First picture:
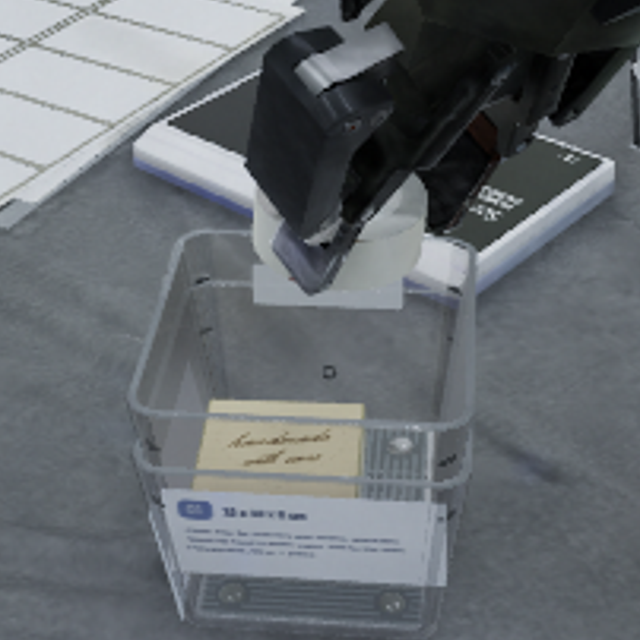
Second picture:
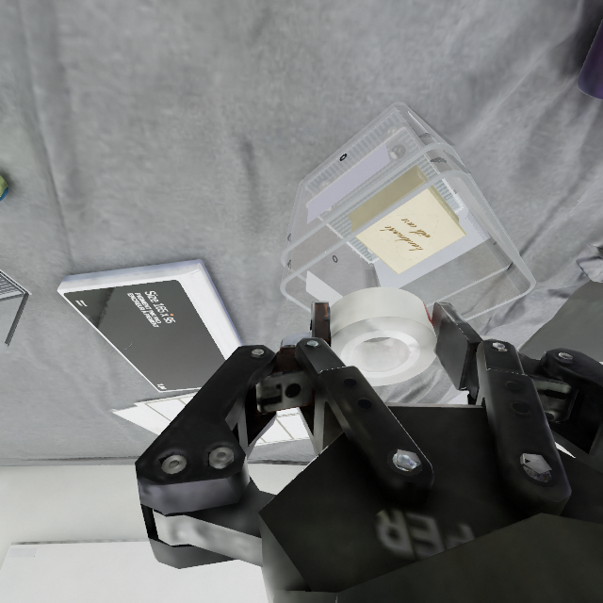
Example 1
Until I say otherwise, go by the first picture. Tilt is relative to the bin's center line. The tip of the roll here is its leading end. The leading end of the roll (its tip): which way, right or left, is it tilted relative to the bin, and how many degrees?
Left, 5°
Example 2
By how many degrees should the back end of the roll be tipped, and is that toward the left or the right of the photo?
5°, toward the left.
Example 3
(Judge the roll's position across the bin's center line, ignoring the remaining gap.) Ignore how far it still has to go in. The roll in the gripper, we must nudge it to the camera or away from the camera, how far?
To the camera, 19.2 mm.
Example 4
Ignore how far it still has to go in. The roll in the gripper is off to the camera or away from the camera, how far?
Away from the camera, 19.2 mm.
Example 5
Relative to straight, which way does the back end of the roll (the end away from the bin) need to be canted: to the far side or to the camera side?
Far side
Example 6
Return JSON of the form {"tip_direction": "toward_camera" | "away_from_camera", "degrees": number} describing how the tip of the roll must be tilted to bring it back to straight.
{"tip_direction": "toward_camera", "degrees": 3}
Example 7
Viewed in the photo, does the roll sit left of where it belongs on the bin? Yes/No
No
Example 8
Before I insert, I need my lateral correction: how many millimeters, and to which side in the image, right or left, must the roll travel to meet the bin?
8.2 mm, left
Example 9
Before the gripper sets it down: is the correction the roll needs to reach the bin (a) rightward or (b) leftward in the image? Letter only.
b
